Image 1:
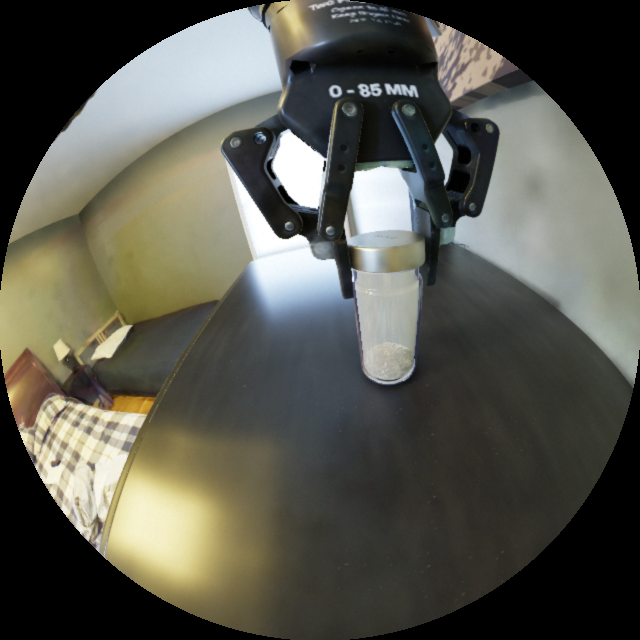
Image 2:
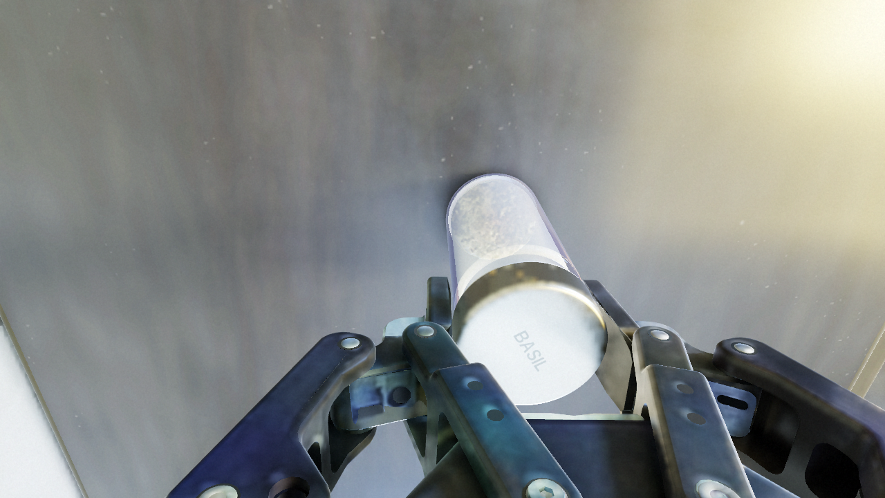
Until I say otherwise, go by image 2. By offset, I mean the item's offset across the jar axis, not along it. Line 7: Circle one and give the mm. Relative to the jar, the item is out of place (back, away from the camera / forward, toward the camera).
Forward, toward the camera, 1.1 mm
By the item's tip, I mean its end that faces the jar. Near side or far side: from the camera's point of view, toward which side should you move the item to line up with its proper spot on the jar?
Far side
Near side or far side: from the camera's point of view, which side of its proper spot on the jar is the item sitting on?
Near side
